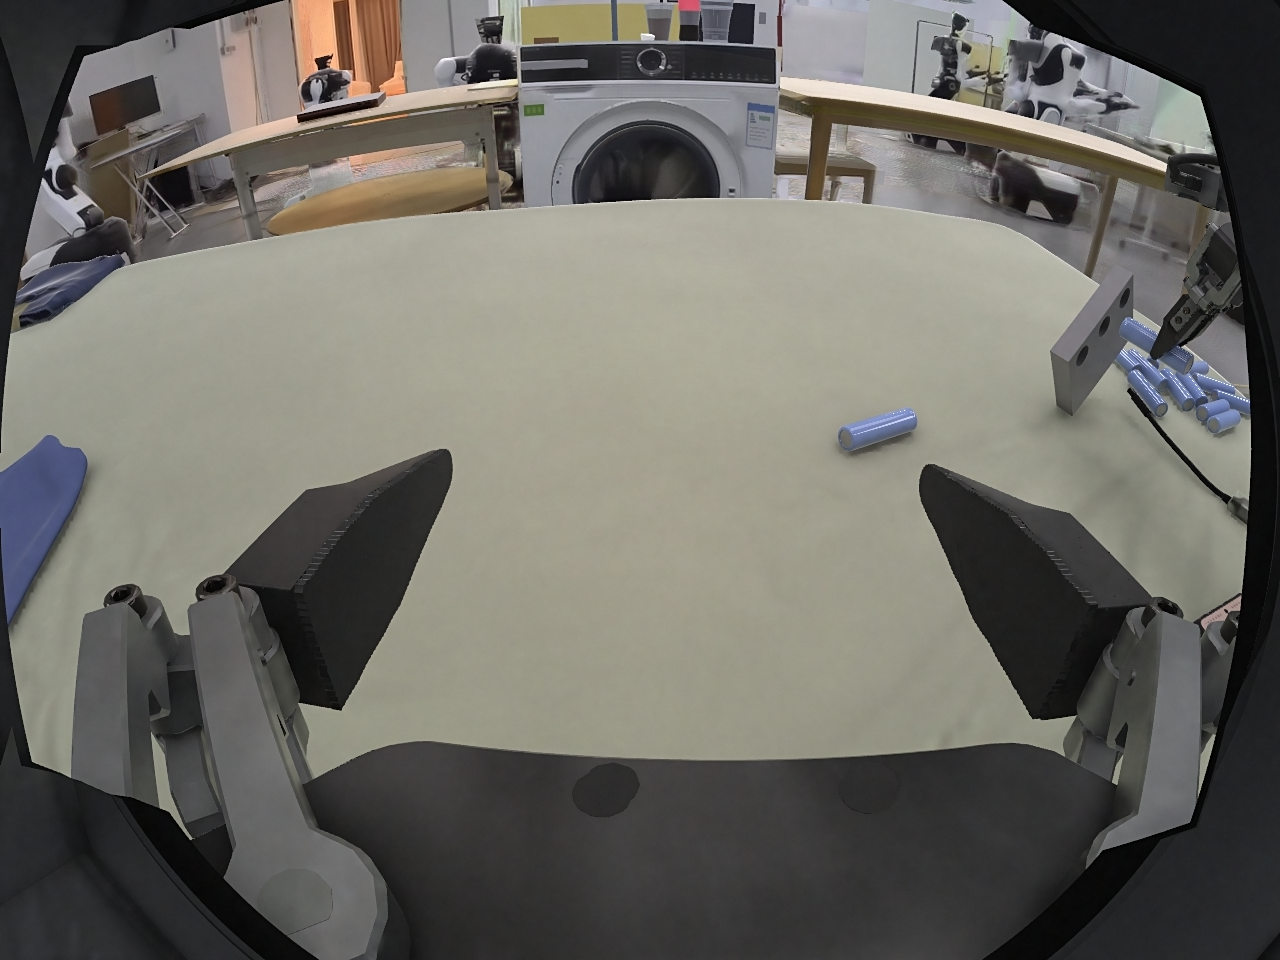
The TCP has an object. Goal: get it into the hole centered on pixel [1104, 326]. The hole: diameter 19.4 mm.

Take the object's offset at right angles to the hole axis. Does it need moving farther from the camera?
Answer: Yes.
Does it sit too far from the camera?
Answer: No.
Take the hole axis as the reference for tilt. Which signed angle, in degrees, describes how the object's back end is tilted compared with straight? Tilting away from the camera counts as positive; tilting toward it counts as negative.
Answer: -7°
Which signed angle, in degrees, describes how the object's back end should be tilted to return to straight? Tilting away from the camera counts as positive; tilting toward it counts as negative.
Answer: +7°
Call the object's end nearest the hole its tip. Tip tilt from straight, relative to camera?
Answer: 7° away from the camera.
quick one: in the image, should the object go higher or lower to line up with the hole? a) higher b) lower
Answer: b
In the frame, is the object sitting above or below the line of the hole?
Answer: Above
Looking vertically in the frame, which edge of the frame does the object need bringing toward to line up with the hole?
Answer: The bottom edge
